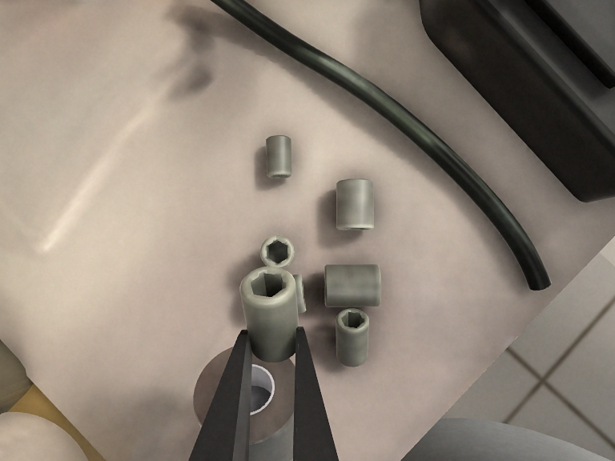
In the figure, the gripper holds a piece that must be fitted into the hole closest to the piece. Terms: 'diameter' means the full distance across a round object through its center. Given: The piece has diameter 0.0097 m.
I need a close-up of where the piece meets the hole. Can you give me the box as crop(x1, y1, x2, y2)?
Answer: crop(150, 171, 440, 461)
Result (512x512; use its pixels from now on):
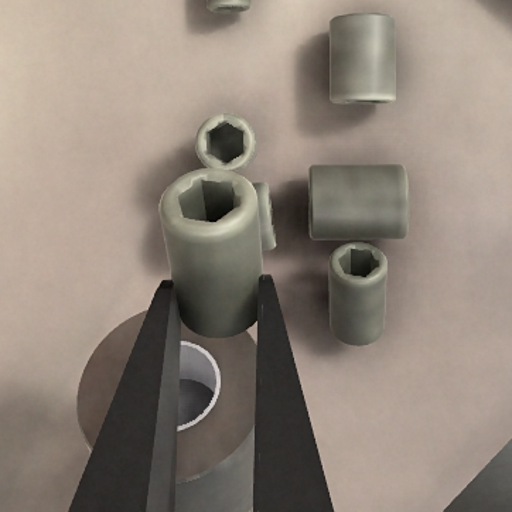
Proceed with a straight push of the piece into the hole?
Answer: No. Swing the piece's tail end 5.3 degrees toward the viewer, pivoting on its leading end. Shift the piece 7.7 mm to the left and 6.5 mm away from the viewer. Then guide it straight in.
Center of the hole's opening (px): (172, 384)
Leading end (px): (222, 305)
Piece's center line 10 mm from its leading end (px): (213, 243)
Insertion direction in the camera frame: [0.02, 0.74, 0.67]
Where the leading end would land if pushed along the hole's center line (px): (236, 415)
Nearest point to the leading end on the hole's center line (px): (146, 272)
